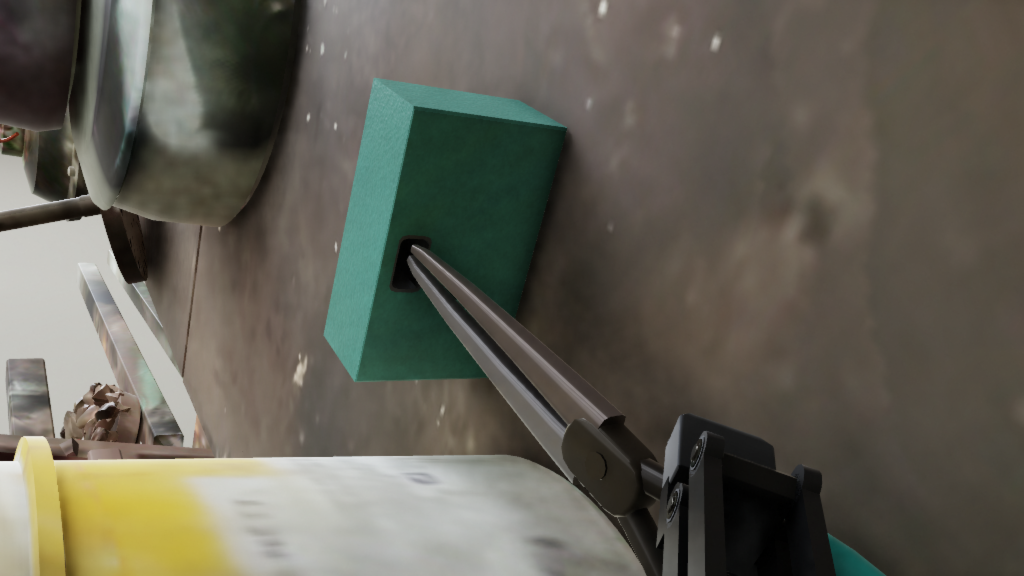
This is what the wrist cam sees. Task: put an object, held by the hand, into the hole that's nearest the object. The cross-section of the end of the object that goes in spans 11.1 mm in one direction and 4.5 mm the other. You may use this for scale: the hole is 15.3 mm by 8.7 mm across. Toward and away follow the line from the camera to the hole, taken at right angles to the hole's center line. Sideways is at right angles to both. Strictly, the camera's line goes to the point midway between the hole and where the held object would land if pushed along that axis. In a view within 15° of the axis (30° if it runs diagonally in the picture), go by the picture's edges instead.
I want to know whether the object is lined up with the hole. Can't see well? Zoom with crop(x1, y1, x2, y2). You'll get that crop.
crop(340, 160, 540, 360)
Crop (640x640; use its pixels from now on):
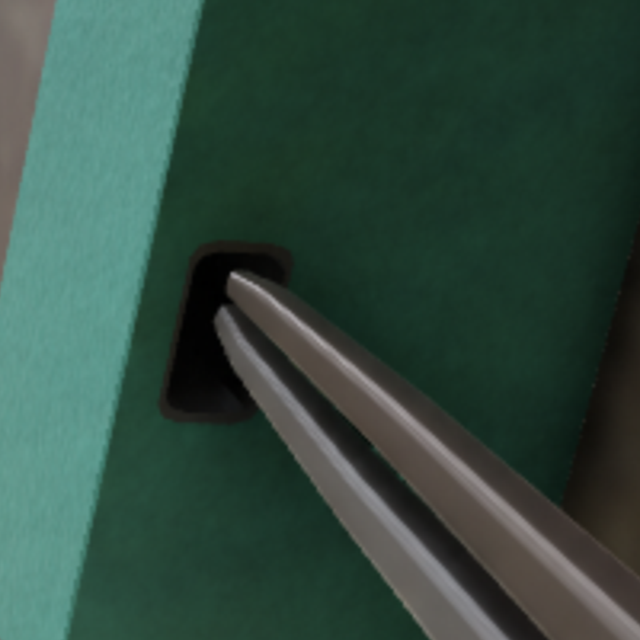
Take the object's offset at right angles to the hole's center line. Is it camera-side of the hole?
Yes.
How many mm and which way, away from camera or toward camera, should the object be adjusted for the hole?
5 mm away from the camera.
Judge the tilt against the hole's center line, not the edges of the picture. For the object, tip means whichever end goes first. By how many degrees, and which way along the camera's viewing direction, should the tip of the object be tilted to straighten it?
12° away from the camera
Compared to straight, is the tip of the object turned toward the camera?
Yes
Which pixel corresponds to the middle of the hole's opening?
[225, 333]
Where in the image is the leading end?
[231, 298]
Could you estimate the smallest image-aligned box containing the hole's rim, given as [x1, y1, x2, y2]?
[162, 250, 289, 414]
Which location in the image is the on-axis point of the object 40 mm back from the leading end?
[490, 569]
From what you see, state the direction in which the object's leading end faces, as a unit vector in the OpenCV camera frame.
[-0.56, -0.54, 0.62]
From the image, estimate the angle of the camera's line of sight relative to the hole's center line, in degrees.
34°
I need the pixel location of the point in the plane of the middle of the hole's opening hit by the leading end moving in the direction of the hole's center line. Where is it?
[210, 276]
